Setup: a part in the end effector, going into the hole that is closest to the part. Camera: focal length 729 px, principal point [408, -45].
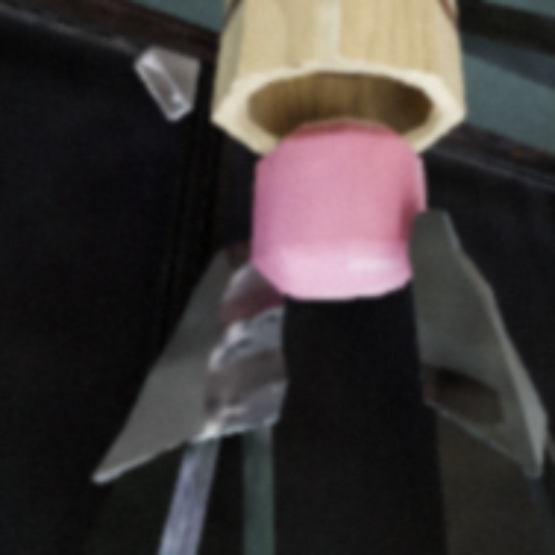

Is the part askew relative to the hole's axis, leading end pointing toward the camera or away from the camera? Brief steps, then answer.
Leading end at [340, 137]
20 mm back along its center line: [341, 255]
If it were straight, that would be at [338, 254]
The difference has a component of 2.0 px away from the camera
At about 1.68 px/mm, that's 2.0 / 1.68 = 1.2 mm
Its rear end leans asin(1.2 / 20) = 3° that way, so its leading end points toward the camera
So: toward
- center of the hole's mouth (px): [339, 118]
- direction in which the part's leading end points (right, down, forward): [-0.06, -0.83, 0.55]
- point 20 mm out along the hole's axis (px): [338, 233]
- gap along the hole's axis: 2.7 mm
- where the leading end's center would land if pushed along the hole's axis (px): [340, 123]
